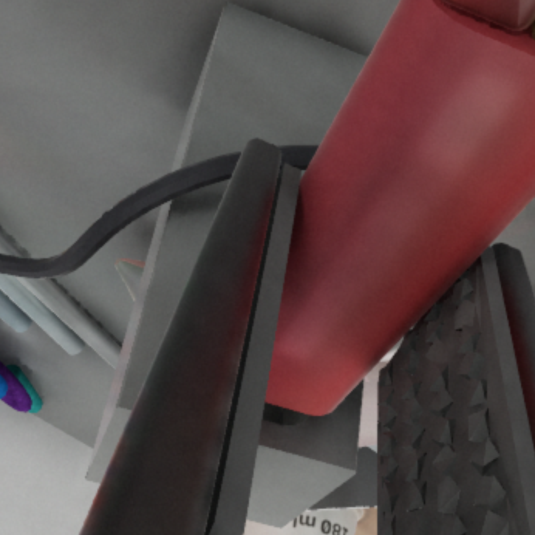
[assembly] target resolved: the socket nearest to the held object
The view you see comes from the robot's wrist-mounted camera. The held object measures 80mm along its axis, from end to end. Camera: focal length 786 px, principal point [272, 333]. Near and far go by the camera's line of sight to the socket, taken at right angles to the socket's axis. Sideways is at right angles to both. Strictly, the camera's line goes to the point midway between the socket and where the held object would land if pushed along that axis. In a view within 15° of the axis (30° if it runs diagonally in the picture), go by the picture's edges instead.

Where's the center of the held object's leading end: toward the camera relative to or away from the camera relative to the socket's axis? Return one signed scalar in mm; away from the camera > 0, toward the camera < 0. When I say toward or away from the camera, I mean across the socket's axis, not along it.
0.0
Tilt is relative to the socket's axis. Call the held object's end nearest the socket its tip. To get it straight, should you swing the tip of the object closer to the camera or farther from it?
farther
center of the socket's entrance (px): [245, 373]
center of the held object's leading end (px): [273, 375]
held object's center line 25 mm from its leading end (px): [340, 283]
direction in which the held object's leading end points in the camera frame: [-0.33, 0.49, 0.80]
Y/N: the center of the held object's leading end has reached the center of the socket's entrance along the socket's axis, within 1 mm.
no
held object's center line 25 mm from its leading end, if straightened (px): [340, 292]
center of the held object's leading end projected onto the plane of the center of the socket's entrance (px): [263, 387]
